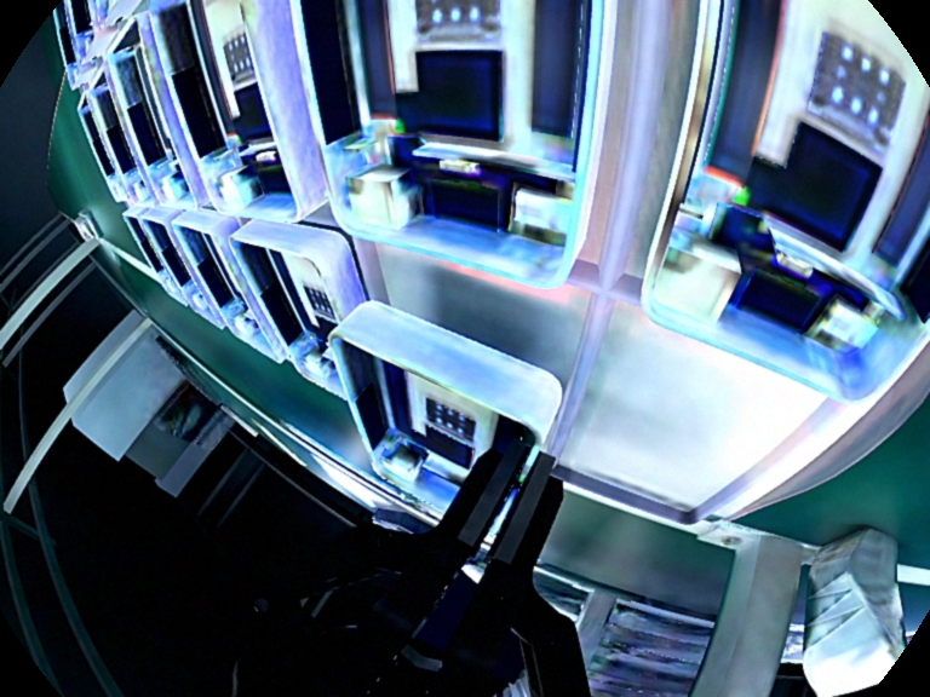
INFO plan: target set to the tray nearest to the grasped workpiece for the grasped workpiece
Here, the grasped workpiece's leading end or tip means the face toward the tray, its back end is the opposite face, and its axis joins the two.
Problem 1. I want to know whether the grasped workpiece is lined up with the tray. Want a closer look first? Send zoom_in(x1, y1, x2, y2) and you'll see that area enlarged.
zoom_in(310, 100, 720, 510)
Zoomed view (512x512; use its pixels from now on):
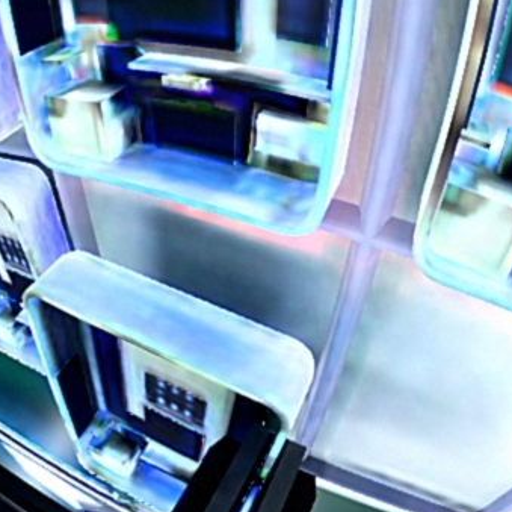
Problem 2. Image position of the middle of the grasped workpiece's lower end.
(177, 407)
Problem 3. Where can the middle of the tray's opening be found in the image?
(197, 346)
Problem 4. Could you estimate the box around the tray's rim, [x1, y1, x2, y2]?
[55, 163, 359, 465]
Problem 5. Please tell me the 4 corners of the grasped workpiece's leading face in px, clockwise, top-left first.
(68, 241), (322, 345), (247, 505), (107, 434)
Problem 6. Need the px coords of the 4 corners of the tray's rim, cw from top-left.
(55, 163), (359, 241), (291, 465), (124, 392)
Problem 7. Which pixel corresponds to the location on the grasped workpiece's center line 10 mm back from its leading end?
(161, 431)
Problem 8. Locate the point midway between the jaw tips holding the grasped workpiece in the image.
(264, 470)
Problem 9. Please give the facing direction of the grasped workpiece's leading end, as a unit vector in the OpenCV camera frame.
[0.46, -0.64, 0.61]
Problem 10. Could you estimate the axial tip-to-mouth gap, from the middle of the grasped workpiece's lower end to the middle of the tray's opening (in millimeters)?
19 mm
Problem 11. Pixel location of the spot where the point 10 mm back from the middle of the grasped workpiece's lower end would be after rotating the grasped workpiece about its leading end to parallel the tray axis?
(161, 432)
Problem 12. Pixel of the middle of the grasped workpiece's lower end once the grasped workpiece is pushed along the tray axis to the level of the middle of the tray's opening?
(205, 361)
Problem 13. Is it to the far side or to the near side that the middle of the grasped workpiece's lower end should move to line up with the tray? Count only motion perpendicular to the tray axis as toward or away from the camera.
Near side
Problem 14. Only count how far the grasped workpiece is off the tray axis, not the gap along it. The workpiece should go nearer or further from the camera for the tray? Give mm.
Nearer, 5 mm.
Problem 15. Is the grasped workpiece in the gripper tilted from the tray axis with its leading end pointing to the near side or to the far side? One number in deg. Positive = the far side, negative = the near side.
3.6
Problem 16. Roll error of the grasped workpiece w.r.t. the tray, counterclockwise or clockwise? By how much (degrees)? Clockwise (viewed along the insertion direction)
Clockwise, 4.8°
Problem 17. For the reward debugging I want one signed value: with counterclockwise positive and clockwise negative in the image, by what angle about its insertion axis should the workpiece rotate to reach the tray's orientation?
4.8°
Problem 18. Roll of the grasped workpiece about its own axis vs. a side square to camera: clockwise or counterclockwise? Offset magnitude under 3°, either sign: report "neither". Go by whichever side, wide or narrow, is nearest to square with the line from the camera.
Counterclockwise
